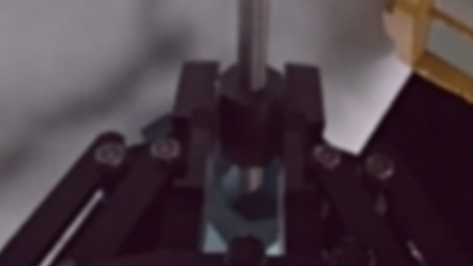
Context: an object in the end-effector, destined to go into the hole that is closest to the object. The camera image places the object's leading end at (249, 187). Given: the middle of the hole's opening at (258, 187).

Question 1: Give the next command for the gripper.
Swing the object's back end 17.6° nearer to the camera, pivoting on its leading end. Move the object 2.3 mm to the right. Then push it straight in.
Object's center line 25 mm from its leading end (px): (250, 116)
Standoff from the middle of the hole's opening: 1.3 mm
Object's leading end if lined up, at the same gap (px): (258, 185)
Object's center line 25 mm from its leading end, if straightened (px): (249, 144)
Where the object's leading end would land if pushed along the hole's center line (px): (249, 189)
